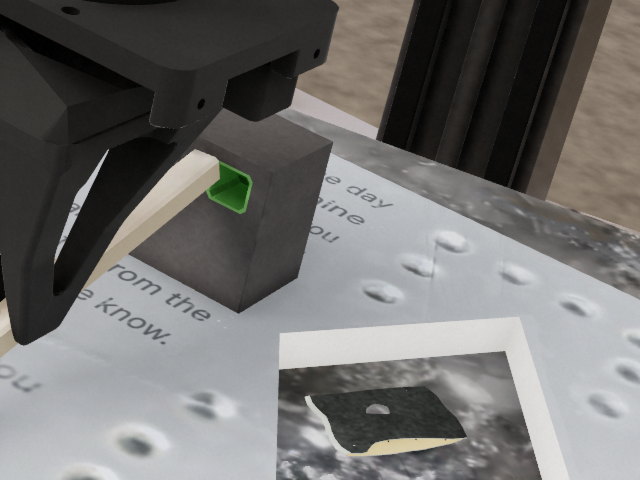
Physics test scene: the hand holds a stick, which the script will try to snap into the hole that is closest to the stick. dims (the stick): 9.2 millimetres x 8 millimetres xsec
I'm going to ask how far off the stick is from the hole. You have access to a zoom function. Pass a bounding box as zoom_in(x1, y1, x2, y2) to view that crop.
zoom_in(120, 90, 280, 250)
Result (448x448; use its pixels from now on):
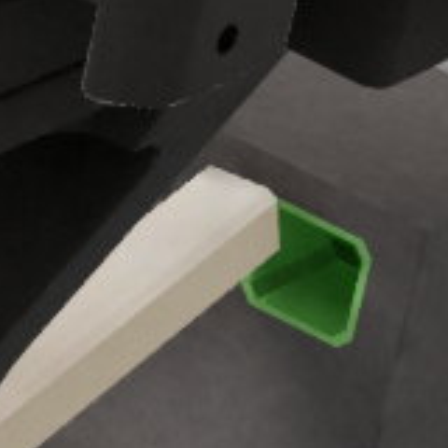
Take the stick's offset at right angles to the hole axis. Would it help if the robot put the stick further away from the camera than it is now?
No
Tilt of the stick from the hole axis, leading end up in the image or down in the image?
up
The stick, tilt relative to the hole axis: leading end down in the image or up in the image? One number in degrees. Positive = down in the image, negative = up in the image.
-10
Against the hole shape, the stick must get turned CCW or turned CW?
CW
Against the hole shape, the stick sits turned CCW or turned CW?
CCW
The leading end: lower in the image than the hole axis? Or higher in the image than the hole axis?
higher
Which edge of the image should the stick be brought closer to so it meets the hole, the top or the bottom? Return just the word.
bottom
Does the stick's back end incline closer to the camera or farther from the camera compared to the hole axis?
farther
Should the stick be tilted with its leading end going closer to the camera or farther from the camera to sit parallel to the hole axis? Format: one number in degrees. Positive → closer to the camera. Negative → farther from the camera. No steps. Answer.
-11
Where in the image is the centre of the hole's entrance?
(305, 271)
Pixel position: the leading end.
(241, 209)
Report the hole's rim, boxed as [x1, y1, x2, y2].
[246, 200, 365, 343]
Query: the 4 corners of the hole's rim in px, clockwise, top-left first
(268, 200), (365, 249), (342, 343), (246, 294)
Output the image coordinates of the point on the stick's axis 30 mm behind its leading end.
(53, 359)
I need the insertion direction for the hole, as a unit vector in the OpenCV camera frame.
[0.51, -0.30, 0.81]
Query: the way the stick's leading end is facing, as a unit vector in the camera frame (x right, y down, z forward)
[0.56, -0.51, 0.66]
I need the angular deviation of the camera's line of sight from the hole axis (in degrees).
38 degrees
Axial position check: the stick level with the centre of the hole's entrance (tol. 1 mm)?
no
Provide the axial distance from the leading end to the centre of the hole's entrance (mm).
4.2 mm
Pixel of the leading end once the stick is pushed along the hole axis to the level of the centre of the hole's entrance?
(265, 198)
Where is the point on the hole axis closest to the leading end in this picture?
(282, 283)
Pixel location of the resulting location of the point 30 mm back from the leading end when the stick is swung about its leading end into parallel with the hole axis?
(62, 292)
